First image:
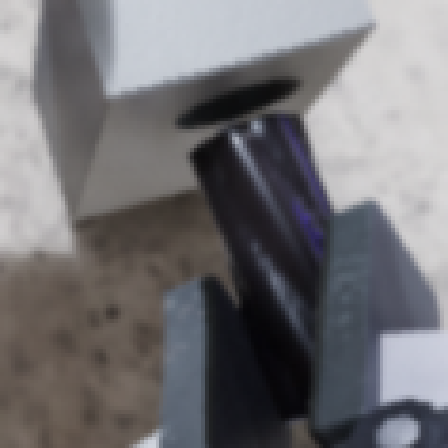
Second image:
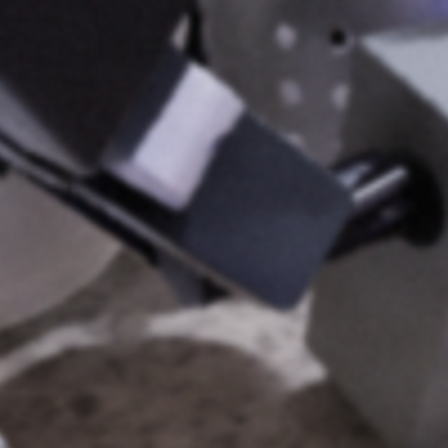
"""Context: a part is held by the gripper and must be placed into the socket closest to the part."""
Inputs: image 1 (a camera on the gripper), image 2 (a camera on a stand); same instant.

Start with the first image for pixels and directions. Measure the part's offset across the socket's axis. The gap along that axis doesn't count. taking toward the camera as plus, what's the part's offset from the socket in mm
+2 mm
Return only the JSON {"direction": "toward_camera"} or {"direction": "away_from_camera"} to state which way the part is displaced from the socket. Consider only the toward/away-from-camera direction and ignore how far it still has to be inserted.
{"direction": "toward_camera"}
